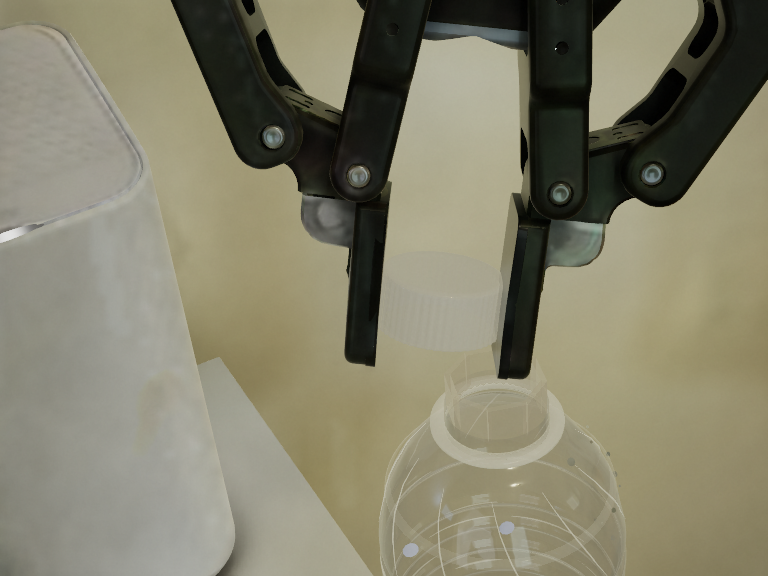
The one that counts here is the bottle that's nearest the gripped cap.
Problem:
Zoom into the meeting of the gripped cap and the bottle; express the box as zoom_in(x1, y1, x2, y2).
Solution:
zoom_in(240, 160, 600, 520)
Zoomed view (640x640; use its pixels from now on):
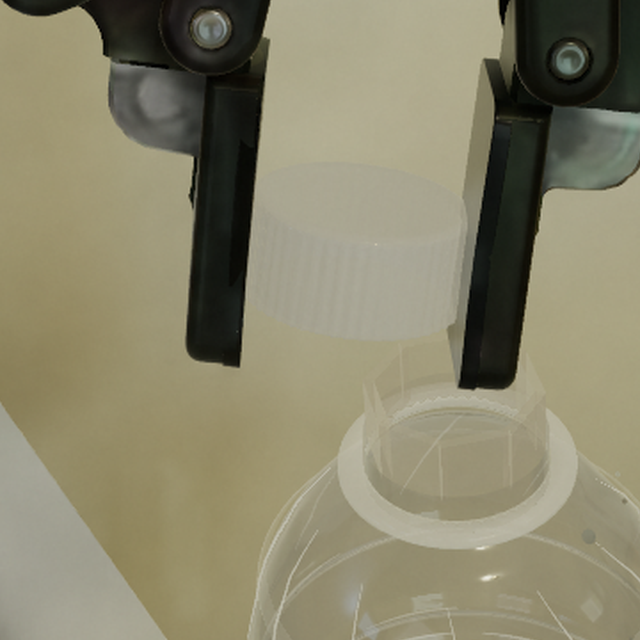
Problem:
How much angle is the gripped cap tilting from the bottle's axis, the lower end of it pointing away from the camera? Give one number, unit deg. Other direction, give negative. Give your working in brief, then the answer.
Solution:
If it were straight, the gripped cap would be seen about 53° from end-on
It's seen about 67° from end-on
Its top leans 67 - 53 = 14° further from the camera, so its lower end points nearer to the camera
So: -14
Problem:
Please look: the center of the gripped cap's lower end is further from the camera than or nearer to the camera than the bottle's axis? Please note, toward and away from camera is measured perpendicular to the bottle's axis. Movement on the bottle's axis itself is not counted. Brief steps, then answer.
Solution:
Lower end at (350, 294), bottle at (453, 386)
Gap along the axis ≈ 11.4 mm
Pushed straight on, it lands at (355, 361)
Its miss has a component of 30.1 px further from the camera
Scale that way ≈ 4.87 px/mm
Offset = 30.1 / 4.87 = 6.2 mm
So: further
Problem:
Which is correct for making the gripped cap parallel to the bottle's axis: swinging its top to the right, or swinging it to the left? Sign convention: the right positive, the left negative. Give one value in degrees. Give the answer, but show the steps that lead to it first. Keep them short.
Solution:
Lower end at (350, 294)
10 mm back along its center line: (359, 223)
If it were straight, that would be at (345, 231)
The difference has a component of 13.8 px to the right
At about 7.84 px/mm, that's 13.8 / 7.84 = 1.8 mm
Its top leans asin(1.8 / 10) = 10° that way, so its lower end points to the left
So: -10
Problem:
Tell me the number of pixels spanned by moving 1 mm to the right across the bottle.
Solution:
7.7
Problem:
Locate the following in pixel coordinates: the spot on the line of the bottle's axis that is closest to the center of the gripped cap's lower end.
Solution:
(451, 318)
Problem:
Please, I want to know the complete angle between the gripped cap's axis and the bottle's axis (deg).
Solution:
18
